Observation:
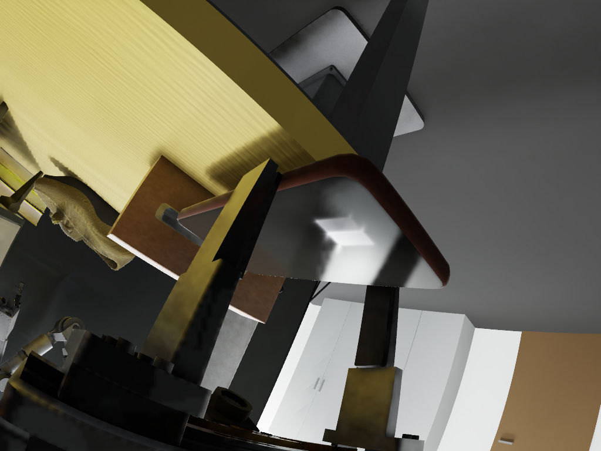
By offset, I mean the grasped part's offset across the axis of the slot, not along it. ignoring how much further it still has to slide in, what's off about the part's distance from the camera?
it's too far
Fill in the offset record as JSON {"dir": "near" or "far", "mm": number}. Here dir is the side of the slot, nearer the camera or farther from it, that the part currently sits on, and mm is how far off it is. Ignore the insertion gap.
{"dir": "far", "mm": 3}
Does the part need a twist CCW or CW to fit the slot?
It needs a 2° twist CCW.
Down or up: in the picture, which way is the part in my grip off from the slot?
down
